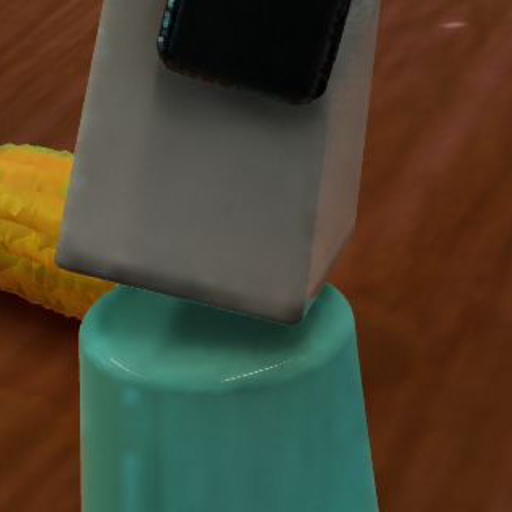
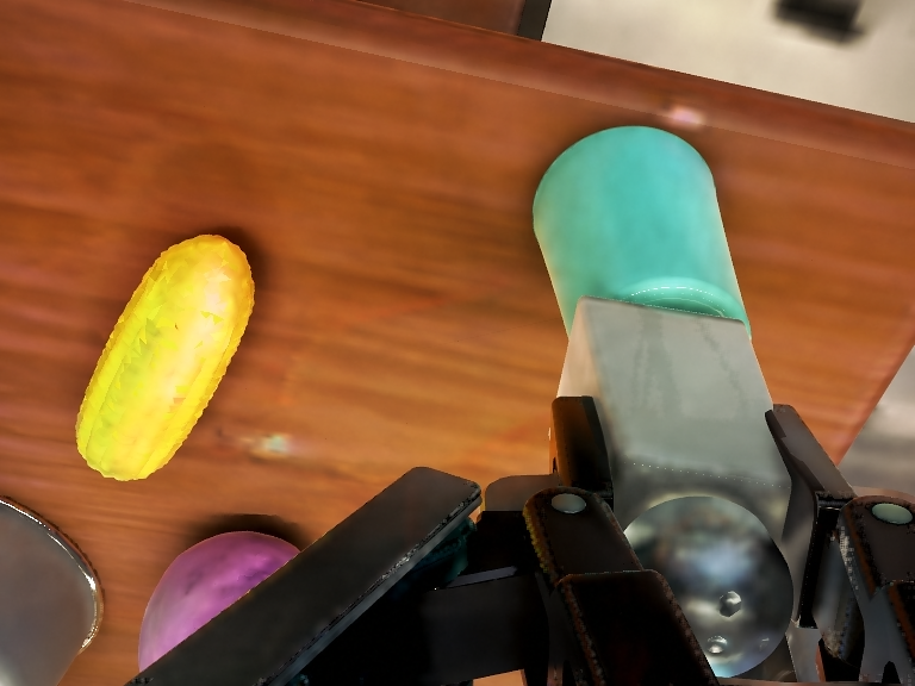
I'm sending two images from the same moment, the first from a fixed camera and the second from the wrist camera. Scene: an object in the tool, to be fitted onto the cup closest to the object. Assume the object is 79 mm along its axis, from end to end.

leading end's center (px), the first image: (207, 253)
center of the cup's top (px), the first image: (214, 313)
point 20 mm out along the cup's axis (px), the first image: (205, 180)
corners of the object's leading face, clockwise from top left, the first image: (127, 185), (354, 238), (298, 331), (49, 270)
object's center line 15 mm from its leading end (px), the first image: (222, 154)
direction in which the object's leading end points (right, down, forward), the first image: [-0.12, 0.89, 0.44]
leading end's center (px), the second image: (642, 379)
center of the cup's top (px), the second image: (663, 356)
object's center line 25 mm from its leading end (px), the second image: (659, 440)
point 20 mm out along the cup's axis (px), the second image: (680, 416)
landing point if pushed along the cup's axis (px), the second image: (638, 360)
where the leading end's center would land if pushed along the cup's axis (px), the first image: (210, 295)
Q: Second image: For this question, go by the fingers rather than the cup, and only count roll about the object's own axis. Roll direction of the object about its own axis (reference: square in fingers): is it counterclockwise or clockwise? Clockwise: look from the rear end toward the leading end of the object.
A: clockwise
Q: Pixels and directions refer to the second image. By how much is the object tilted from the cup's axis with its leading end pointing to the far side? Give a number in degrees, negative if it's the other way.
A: 11.6
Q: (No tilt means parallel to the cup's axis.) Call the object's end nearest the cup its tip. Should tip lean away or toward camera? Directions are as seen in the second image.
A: toward
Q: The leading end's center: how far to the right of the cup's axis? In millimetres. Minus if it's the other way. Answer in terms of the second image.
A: -5.6
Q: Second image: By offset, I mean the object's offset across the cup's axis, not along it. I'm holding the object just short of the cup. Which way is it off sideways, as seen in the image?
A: Left.
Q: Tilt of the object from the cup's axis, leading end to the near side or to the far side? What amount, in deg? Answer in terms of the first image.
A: near side, 0.6 degrees
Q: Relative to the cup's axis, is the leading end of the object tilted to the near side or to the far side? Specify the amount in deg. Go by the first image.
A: near side, 0.6 degrees
